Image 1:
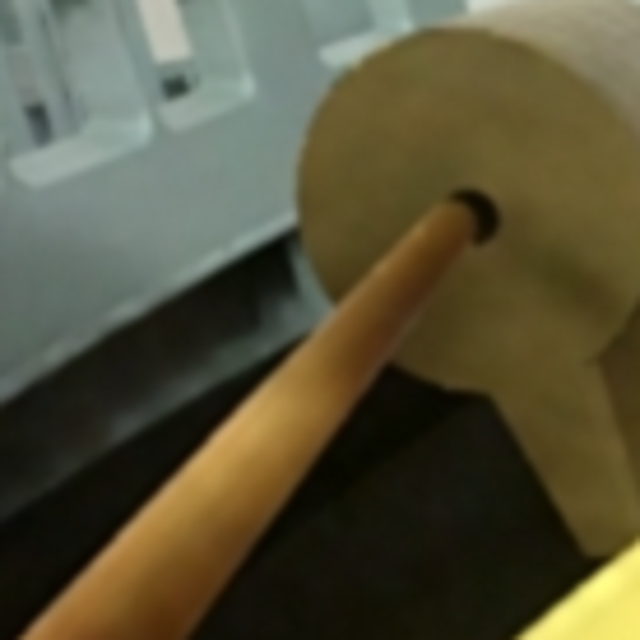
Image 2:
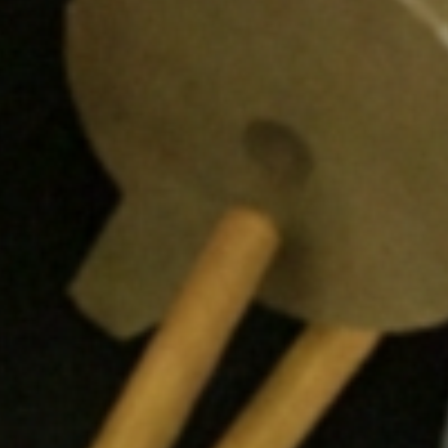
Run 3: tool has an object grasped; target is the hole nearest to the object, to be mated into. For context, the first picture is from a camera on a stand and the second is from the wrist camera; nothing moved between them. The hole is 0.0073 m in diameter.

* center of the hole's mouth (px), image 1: x=470, y=217
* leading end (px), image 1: x=455, y=221
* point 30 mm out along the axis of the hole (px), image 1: x=345, y=311
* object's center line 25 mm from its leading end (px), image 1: x=380, y=311
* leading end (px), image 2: x=255, y=220
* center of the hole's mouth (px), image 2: x=278, y=152
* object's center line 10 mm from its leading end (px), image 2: x=199, y=323
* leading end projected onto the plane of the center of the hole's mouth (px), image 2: x=297, y=158
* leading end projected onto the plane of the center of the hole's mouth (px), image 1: x=478, y=204
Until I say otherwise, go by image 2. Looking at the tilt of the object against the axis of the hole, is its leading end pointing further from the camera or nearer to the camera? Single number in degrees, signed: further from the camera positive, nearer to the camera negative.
-6
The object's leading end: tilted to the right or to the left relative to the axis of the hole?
left
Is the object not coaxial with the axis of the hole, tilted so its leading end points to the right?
no
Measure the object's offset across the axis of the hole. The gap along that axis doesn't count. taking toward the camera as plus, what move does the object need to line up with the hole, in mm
-0.9 mm
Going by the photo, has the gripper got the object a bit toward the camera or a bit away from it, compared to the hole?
A bit toward the camera, 0.9 mm.
